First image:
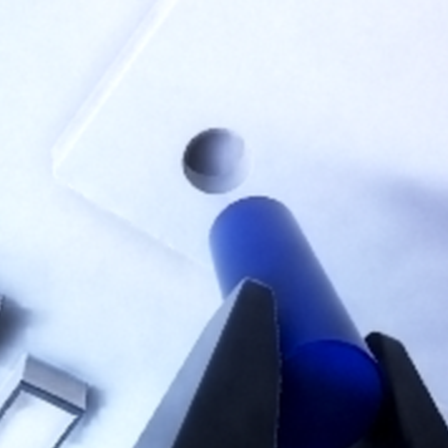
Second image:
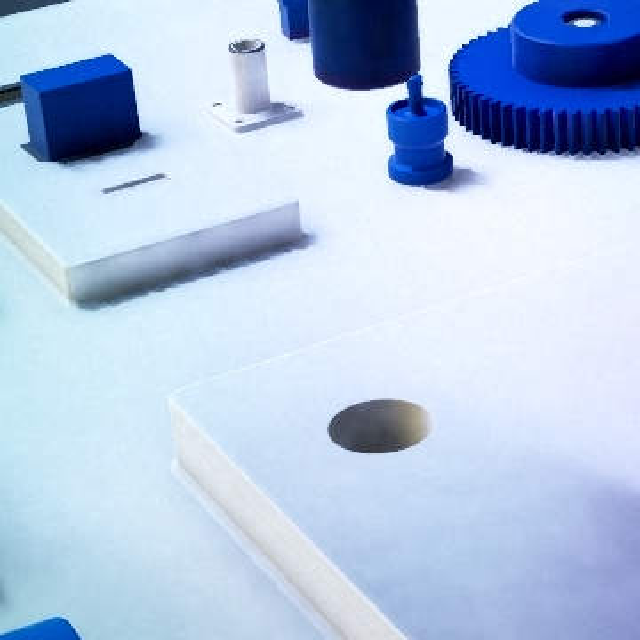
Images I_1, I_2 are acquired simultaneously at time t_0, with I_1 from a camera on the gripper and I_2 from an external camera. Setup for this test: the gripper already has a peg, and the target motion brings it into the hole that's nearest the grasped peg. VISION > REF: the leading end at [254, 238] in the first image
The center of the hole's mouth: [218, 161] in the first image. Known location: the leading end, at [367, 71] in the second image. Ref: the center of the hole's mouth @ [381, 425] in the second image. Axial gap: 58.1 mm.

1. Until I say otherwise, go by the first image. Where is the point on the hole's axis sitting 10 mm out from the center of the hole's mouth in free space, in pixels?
[222, 175]

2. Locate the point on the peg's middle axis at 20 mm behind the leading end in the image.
[275, 290]

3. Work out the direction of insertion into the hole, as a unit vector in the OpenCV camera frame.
[-0.23, -0.28, 0.93]

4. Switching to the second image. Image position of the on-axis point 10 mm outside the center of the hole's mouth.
[376, 370]

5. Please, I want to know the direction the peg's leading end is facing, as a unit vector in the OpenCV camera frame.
[0.04, 0.87, 0.48]

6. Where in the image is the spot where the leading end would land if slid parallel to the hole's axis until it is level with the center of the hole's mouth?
[396, 410]

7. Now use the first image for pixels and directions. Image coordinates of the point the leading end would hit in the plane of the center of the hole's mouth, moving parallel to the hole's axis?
[219, 141]

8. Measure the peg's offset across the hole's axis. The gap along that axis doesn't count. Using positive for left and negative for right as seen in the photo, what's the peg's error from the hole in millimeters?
-1.8 mm

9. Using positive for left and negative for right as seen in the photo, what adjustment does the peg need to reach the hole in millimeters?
+1.8 mm

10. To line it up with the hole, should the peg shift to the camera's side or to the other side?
the other side

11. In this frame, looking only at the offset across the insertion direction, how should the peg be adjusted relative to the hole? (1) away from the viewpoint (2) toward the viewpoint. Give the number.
1

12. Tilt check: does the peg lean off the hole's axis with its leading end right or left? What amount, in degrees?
1 degree left
